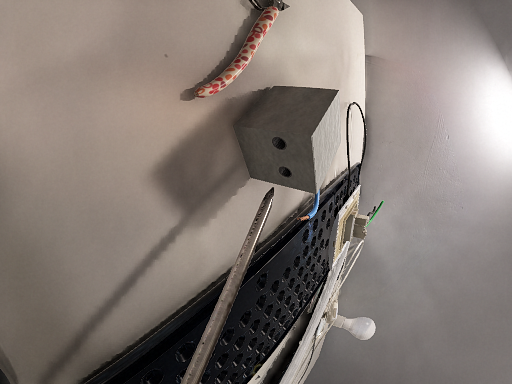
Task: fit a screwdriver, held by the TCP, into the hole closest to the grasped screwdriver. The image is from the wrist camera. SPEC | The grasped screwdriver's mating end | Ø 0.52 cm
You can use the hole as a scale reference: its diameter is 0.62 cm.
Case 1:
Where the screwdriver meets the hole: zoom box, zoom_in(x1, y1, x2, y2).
zoom_in(220, 120, 320, 220)
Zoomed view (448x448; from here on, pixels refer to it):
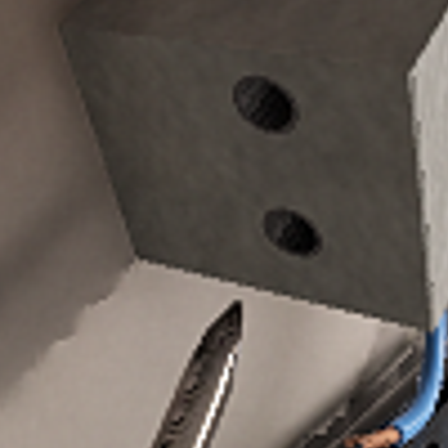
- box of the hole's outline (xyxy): [267, 212, 316, 253]
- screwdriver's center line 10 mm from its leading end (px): [211, 371]

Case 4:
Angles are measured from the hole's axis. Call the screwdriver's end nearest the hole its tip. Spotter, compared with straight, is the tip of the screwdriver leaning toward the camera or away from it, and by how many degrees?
Away from the camera, 11°

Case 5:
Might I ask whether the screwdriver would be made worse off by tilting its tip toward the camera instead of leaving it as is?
No
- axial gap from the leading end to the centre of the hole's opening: 12.7 mm

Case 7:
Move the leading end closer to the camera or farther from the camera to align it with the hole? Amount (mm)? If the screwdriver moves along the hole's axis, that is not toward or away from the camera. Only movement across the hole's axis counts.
0.7 mm farther

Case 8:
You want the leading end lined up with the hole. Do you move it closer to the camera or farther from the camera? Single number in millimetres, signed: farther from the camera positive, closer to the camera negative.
0.7
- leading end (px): [238, 305]
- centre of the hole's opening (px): [292, 233]
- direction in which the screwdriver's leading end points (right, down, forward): [0.32, -0.67, 0.67]

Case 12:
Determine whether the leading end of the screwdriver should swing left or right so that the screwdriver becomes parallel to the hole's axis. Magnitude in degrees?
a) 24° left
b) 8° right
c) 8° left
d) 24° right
b

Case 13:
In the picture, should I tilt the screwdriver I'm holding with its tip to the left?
No
